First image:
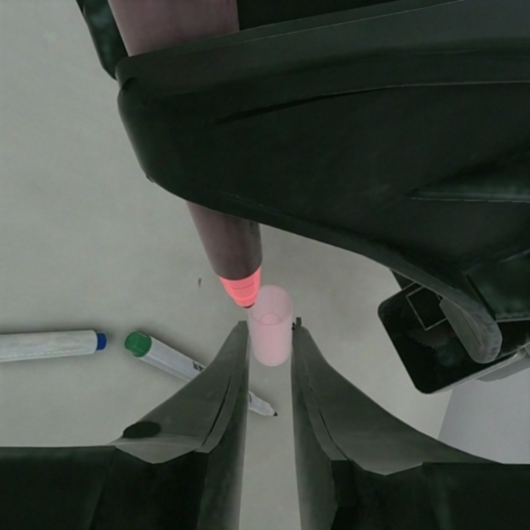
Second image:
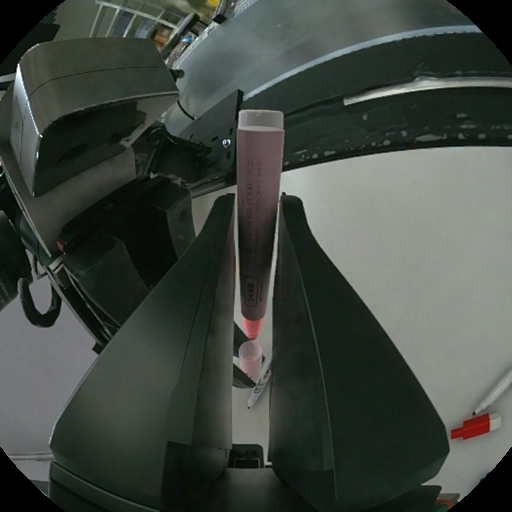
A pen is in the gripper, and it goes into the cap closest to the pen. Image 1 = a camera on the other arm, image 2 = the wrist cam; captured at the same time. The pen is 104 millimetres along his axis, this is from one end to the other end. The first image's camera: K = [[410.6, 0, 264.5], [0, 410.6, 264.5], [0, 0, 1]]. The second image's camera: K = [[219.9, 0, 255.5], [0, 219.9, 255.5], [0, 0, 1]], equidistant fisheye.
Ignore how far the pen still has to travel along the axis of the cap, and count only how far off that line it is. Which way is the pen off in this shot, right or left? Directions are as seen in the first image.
It's off to the left.

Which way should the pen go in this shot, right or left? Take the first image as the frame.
It should go right.
